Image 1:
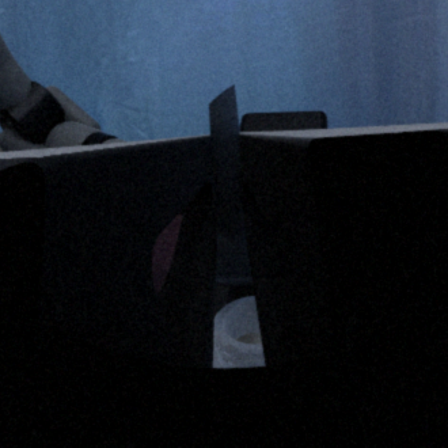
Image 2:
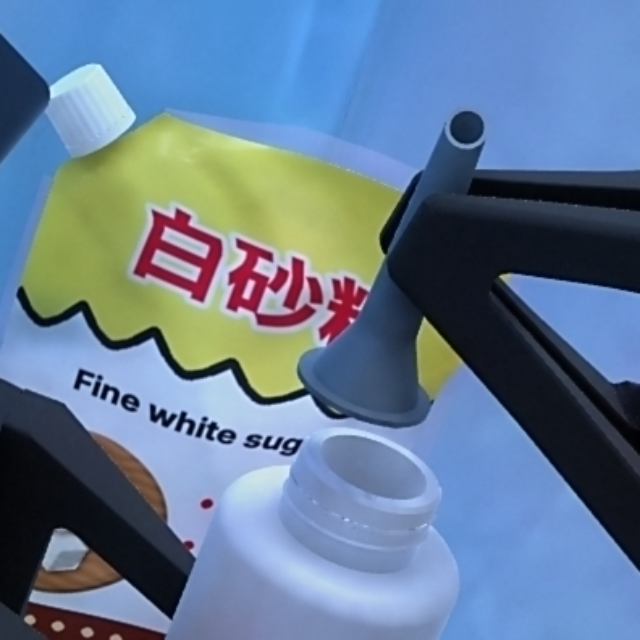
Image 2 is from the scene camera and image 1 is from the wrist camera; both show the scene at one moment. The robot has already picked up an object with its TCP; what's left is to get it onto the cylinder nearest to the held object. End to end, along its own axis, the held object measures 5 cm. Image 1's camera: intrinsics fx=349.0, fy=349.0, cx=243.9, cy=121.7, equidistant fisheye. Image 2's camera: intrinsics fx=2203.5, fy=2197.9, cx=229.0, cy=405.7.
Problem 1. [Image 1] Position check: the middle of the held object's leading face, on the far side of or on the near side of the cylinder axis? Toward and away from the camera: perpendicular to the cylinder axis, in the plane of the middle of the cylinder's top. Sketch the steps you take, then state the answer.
Image 1: bottom at (235,263), cylinder at (256,320)
Image 2: bottom at (362,389), cylinder at (373,466)
Let g be the gap along the axis, d the offset away from image 1's camera, and s the offset to the right in image 1
s ≈ -4.3 mm
In image 1 it looks 16.9 mm out along the axis: 0.72 g + 0.69 d + 0.02 s = 16.9
In image 2 it looks 10.7 mm out along the axis: 0.89 g - 0.15 d + 0.43 s = 10.7
Solving: g = 15.5 mm, d = 8.4 mm
Final answer: far side
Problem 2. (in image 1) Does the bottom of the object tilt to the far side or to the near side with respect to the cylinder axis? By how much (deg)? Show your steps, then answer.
If it were straight, the object would be seen about 56° from end-on
It's seen about 57° from end-on
Its tail end leans 57 - 56 = 1° to the far side, so its bottom points to the near side
Final answer: 1° to the near side
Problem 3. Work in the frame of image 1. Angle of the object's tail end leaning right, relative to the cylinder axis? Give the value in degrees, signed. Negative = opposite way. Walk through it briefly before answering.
Bottom at (235,263)
30 mm back along its center line: (227,162)
If it were straight, that would be at (226,163)
The difference has a component of 1.1 px right
At about 3.97 px/mm, that's 1.1 / 3.97 = 0.3 mm
Its tail end leans asin(0.3 / 30) = 1° that way, so its bottom points left
Final answer: +1
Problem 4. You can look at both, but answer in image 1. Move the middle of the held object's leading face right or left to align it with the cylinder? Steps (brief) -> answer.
Bottom at (235,263), cylinder at (256,320)
Gap along the axis ≈ 15.5 mm
Pushed straight on, it lands at (239,303)
Its miss has a component of 14.5 px left
Scale that way ≈ 3.41 px/mm
Offset = 14.5 / 3.41 = 4.3 mm
Final answer: right
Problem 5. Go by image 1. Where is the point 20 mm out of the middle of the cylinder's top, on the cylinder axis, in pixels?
(251,265)
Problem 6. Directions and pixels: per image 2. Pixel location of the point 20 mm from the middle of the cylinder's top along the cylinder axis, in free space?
(417,366)
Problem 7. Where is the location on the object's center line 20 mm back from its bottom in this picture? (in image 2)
(405,282)
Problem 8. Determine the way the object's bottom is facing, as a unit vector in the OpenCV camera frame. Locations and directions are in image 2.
[-0.31, 0.84, 0.45]
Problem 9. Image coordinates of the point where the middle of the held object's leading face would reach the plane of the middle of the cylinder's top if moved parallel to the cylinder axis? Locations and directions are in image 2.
(329,467)
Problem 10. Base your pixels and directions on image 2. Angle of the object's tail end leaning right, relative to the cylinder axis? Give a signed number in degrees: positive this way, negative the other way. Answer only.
-1
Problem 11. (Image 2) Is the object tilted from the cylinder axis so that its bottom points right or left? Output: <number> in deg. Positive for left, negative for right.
-1
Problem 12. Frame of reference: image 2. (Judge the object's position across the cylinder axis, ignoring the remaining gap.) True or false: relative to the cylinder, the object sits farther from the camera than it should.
False
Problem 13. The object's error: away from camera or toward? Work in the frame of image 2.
Toward the camera.
